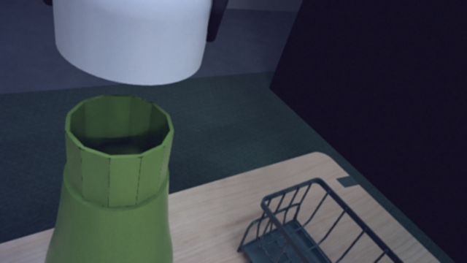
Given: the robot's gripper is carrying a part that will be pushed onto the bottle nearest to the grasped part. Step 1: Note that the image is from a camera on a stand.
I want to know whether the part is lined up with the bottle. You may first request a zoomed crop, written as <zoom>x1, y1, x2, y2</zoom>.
<zoom>0, 0, 260, 260</zoom>
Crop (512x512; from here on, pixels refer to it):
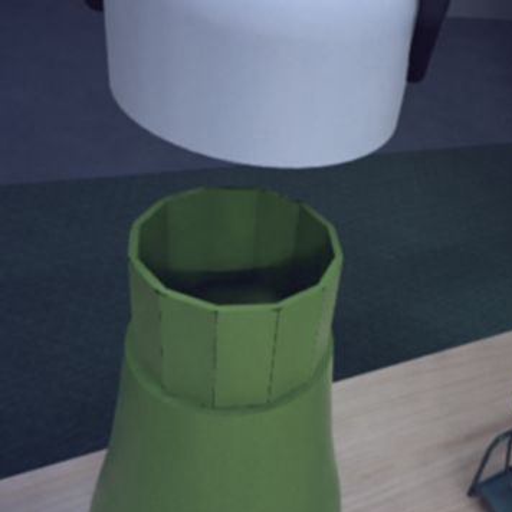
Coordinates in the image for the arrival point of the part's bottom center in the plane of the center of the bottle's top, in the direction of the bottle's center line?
(253, 238)
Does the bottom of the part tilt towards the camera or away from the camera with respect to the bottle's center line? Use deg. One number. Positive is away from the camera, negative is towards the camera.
1
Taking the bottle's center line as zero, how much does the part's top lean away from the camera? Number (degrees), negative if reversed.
-1
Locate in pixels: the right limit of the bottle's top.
(343, 248)
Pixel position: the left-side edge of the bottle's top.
(126, 234)
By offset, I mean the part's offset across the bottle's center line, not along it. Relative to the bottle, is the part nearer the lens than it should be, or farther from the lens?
Farther
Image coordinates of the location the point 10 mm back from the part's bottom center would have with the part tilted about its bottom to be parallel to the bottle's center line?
(267, 31)
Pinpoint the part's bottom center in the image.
(263, 92)
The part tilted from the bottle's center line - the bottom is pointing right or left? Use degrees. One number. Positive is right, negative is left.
0
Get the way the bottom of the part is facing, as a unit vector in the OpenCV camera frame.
[-0.25, 0.76, 0.61]
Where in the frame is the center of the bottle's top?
(240, 241)
